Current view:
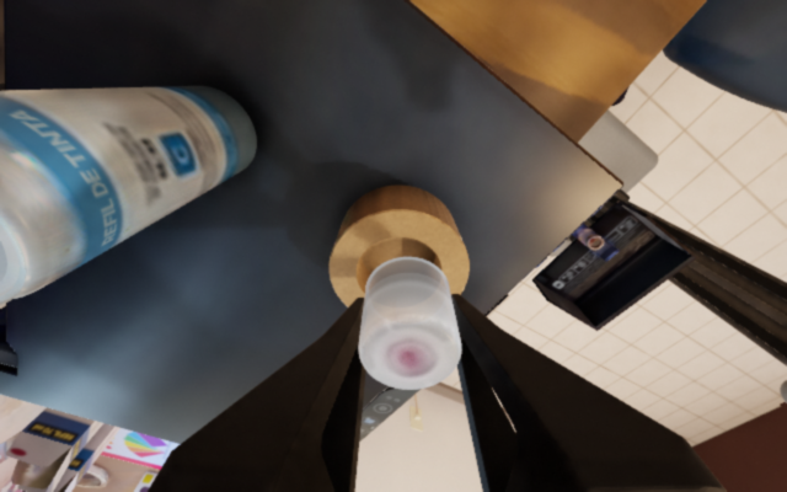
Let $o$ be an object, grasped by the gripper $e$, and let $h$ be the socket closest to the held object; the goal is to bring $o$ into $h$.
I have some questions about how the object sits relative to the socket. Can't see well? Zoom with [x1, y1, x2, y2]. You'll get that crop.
[290, 180, 530, 420]
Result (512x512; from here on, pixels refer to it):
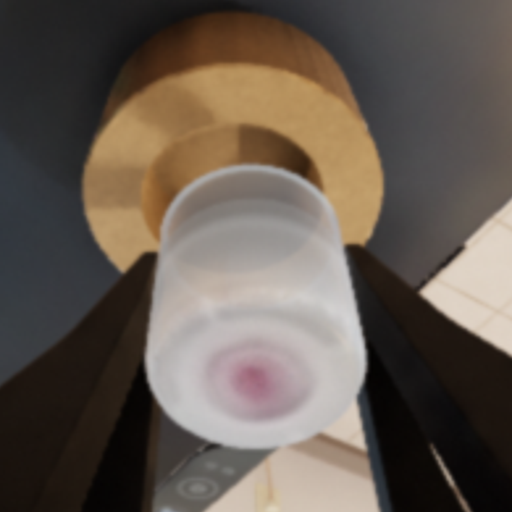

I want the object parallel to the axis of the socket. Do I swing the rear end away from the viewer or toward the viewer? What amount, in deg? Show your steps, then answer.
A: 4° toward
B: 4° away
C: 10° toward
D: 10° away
Leading end at (249, 242)
30 mm back along its center line: (255, 356)
If it were straight, that would be at (257, 365)
The difference has a component of 9.4 px toward the viewer
At about 4.45 px/mm, that's 9.4 / 4.45 = 2.1 mm
Its rear end leans asin(2.1 / 30) = 4° that way, so its leading end points away from the viewer
So: B

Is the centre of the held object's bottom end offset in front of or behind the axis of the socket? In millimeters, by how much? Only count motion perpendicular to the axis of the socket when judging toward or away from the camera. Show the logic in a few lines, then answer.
Leading end at (249, 242), socket at (232, 203)
Gap along the axis ≈ 12.8 mm
Pushed straight in, it lands at (247, 204)
Its miss has a component of 1.7 px away from the viewer
Scale that way ≈ 3.78 px/mm
Offset = 1.7 / 3.78 = 0.4 mm
So: 0.4 mm behind

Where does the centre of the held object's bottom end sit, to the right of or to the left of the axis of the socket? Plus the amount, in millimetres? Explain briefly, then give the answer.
Leading end at (249, 242), socket at (232, 203)
Gap along the axis ≈ 12.8 mm
Pushed straight in, it lands at (247, 204)
Its miss has a component of 15.0 px to the right
Scale that way ≈ 4.64 px/mm
Offset = 15.0 / 4.64 = 3.2 mm
So: 3.2 mm right

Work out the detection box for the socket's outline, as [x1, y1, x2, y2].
[140, 122, 323, 273]

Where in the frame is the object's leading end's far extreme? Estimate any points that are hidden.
(252, 312)

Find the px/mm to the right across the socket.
4.6

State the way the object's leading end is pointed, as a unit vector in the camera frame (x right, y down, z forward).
[0.02, -0.44, 0.90]

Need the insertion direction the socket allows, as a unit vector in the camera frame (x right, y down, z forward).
[0.00, -0.50, 0.87]

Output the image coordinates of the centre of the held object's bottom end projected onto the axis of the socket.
(233, 241)
